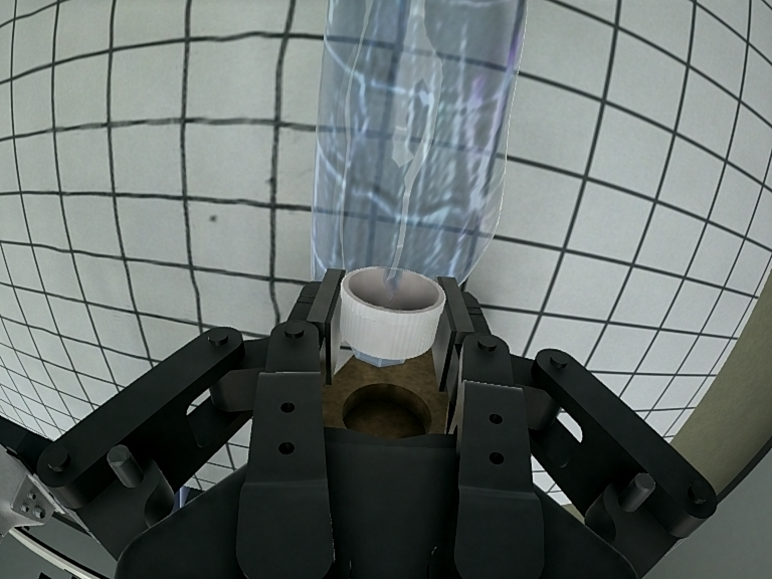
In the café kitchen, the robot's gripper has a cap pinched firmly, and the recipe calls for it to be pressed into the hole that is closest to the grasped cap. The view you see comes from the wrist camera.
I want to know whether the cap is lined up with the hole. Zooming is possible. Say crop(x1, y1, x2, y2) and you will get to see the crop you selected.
crop(290, 260, 520, 490)
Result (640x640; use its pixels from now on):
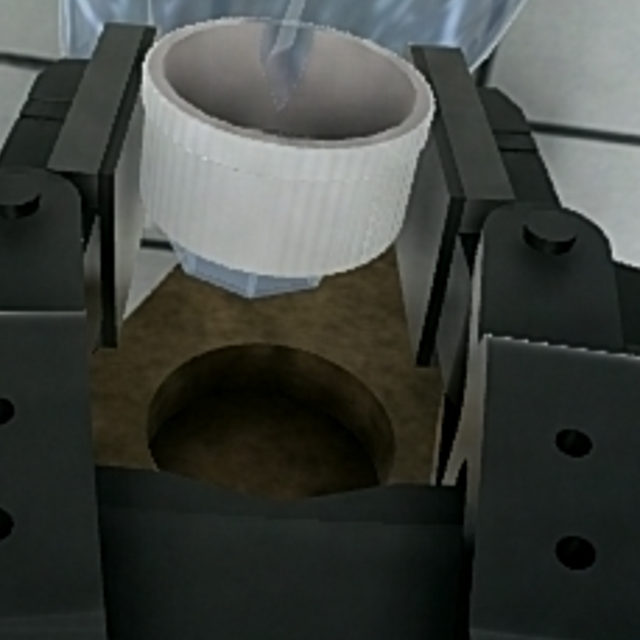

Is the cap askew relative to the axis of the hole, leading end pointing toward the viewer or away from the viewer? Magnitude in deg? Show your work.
If it were straight, the cap would be seen about 54° from end-on
It's seen about 58° from end-on
Its back end leans 58 - 54 = 4° away from the viewer, so its leading end points toward the viewer
So: 4 degrees toward

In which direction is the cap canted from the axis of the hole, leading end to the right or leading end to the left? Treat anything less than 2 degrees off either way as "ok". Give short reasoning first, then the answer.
Leading end at (271, 202)
10 mm back along its center line: (282, 127)
If it were straight, that would be at (283, 130)
The difference has a component of 1.0 px to the left
At about 8.94 px/mm, that's 1.0 / 8.94 = 0.1 mm
Its back end leans asin(0.1 / 10) = 1° that way, so its leading end points to the right
So: ok

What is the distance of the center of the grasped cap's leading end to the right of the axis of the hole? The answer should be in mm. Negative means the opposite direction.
-5.2

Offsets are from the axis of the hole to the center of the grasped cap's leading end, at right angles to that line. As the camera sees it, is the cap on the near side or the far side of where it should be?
the far side

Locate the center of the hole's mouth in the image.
(272, 431)

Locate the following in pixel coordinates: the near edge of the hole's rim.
(255, 530)

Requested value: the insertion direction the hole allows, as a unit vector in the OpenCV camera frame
[-0.13, 0.86, 0.49]

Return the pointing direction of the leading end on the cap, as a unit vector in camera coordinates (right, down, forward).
[-0.13, 0.89, 0.43]

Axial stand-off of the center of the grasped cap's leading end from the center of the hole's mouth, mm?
28.5 mm

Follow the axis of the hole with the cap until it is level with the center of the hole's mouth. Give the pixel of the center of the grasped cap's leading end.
(242, 371)
